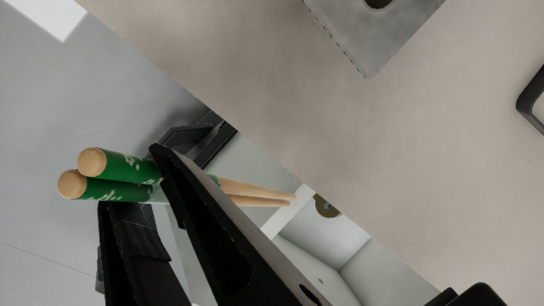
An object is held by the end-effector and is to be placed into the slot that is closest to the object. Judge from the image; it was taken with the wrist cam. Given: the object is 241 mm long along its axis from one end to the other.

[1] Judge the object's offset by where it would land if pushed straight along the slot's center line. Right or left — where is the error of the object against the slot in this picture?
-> Left

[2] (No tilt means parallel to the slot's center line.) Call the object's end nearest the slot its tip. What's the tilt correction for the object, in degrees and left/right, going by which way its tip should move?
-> 4° right

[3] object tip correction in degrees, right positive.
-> 4
